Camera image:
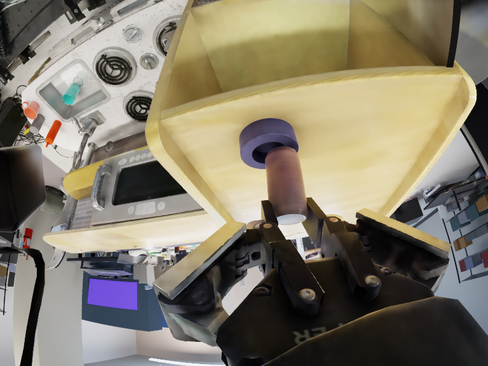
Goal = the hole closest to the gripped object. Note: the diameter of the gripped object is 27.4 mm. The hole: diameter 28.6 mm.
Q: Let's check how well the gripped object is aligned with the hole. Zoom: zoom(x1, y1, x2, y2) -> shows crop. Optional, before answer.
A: zoom(230, 130, 360, 260)
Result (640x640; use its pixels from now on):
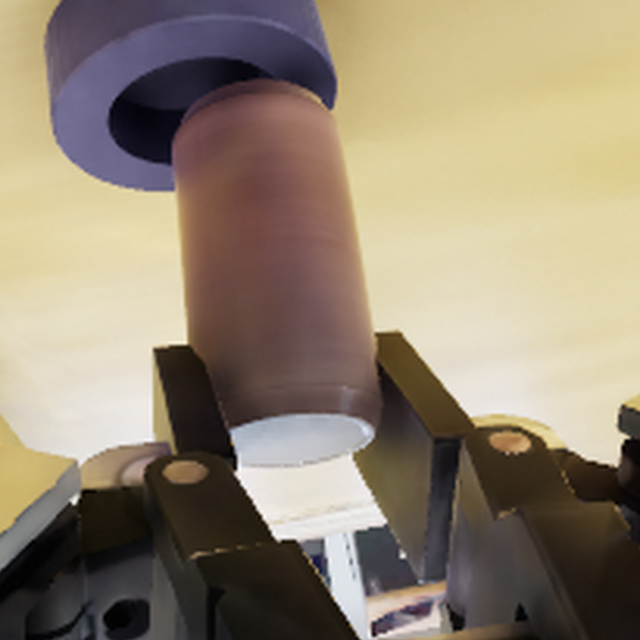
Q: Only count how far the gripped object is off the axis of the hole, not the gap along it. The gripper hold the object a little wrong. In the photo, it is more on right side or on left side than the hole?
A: Right side
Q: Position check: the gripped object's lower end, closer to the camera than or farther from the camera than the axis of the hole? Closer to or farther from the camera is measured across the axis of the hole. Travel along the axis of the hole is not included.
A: farther
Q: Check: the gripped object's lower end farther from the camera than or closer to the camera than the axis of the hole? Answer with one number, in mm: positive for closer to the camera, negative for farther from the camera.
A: -4.3
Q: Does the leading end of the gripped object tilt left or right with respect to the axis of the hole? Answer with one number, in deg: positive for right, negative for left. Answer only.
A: 4
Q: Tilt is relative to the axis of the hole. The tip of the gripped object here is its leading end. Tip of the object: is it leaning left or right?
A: Right.
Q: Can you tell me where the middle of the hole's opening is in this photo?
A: (196, 114)
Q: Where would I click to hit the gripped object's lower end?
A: (253, 123)
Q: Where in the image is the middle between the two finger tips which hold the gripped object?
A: (276, 389)
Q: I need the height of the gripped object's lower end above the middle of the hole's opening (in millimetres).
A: 1.0 mm
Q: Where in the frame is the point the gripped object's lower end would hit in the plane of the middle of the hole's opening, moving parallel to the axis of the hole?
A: (252, 119)
